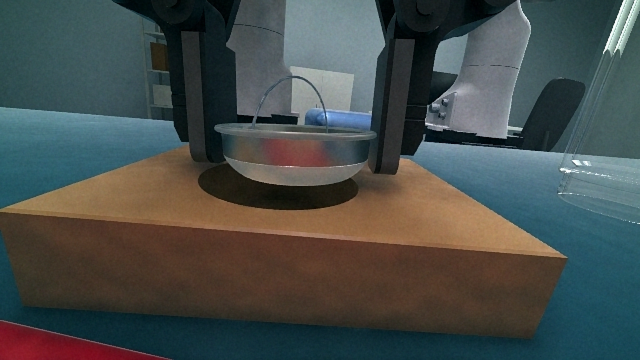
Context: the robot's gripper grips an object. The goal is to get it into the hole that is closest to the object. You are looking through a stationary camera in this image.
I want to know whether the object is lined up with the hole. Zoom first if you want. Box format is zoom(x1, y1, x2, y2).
zoom(100, 0, 410, 310)
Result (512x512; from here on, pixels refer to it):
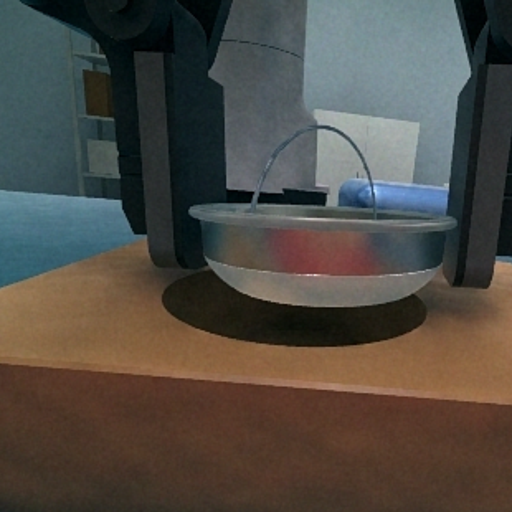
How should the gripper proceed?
Tilt the object's top 3 degrees right and 4 degrees to the near side, pivoting on its leading end. Shift the object 4.8 mm left and 1.1 mm to the near side. Then push it straight in.
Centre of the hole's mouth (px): (301, 294)
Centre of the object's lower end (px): (325, 285)
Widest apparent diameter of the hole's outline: 266 px
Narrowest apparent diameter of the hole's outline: 82 px
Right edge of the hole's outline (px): (424, 303)
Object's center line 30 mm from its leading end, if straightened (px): (337, 132)
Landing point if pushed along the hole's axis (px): (324, 294)
